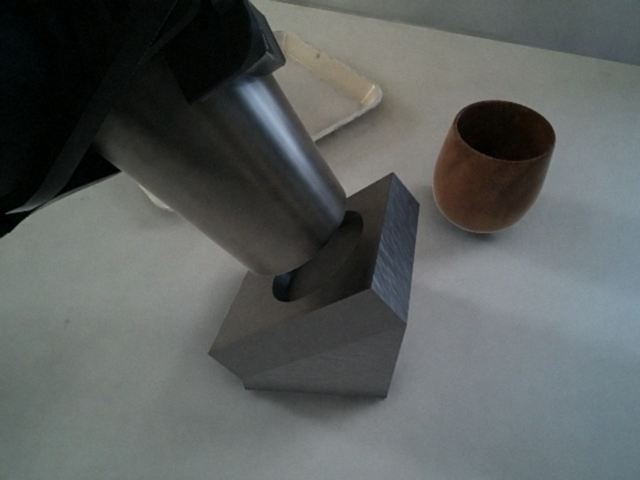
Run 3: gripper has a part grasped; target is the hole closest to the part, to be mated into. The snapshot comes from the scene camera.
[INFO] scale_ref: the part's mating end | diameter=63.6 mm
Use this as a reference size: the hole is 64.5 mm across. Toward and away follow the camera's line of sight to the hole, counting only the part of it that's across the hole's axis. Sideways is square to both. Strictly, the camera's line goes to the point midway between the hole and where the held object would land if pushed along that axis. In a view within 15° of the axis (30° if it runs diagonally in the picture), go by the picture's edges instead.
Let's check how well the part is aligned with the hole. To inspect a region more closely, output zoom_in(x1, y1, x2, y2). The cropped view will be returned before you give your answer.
zoom_in(110, 10, 480, 380)
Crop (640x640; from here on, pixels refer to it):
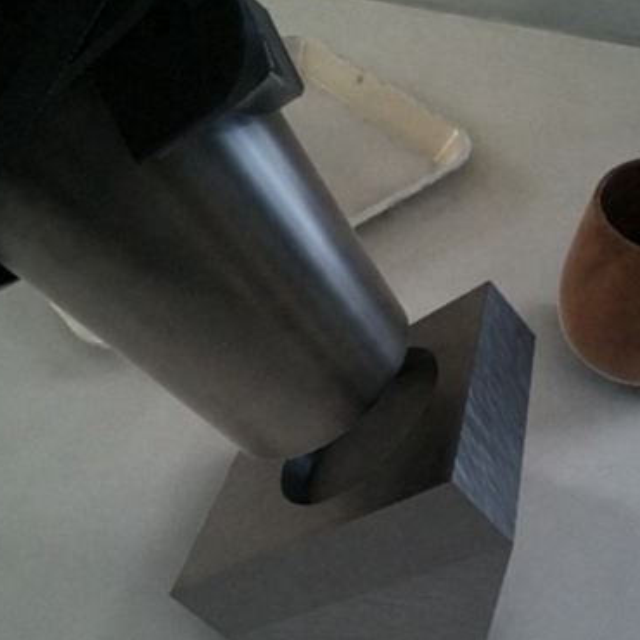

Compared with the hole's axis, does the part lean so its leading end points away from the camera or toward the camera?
Away

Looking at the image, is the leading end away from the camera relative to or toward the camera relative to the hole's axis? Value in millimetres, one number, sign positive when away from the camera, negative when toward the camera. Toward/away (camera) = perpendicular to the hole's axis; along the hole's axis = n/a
-9

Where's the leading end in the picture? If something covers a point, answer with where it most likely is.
[321, 378]

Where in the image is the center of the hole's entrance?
[356, 422]

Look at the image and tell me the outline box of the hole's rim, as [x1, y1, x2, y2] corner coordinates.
[281, 346, 438, 504]

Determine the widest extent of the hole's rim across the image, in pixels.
206 px

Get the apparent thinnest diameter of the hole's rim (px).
84 px

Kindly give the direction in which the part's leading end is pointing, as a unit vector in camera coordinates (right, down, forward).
[0.55, 0.63, 0.55]

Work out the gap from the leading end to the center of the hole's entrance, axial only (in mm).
22 mm

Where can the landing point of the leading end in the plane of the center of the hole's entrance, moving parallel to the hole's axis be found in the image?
[369, 425]

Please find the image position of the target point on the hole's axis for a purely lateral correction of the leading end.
[310, 376]

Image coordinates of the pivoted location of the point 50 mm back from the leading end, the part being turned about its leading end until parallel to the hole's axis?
[198, 254]
